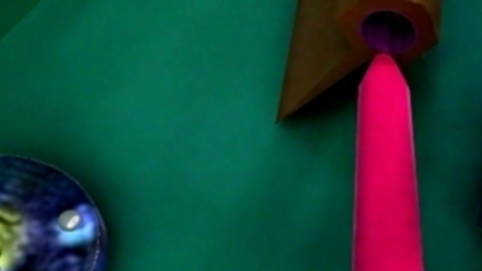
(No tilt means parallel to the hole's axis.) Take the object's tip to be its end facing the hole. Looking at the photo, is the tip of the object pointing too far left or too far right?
It's pointing too far left.
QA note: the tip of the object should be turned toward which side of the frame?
Right
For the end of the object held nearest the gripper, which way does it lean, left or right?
right
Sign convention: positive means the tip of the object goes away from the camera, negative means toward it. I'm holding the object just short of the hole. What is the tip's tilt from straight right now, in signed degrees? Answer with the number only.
24
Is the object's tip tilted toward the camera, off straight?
No.
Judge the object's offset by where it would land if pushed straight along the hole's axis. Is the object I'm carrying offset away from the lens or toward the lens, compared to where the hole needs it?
It's offset away from the lens.
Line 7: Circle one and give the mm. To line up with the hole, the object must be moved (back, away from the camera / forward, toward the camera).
Forward, toward the camera, 5.8 mm
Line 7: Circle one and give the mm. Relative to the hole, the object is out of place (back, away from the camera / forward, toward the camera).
Back, away from the camera, 5.8 mm
